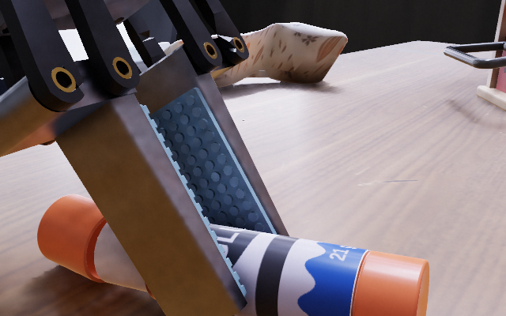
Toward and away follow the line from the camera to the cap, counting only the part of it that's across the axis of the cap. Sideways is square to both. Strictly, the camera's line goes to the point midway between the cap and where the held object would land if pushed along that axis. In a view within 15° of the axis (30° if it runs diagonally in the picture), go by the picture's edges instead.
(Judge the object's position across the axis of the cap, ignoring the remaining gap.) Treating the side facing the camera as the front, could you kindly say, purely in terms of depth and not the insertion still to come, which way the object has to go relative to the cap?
Toward the back
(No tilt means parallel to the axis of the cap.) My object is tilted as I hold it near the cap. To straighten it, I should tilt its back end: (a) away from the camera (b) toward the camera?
b
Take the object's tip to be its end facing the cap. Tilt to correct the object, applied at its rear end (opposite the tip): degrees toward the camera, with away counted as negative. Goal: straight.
4°
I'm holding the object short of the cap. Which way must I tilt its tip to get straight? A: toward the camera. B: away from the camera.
B
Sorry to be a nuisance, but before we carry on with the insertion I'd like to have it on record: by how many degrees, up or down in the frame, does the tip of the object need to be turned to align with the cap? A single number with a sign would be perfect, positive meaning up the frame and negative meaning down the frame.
+9°
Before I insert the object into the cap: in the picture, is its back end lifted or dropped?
Lifted
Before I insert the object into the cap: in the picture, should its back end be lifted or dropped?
Dropped
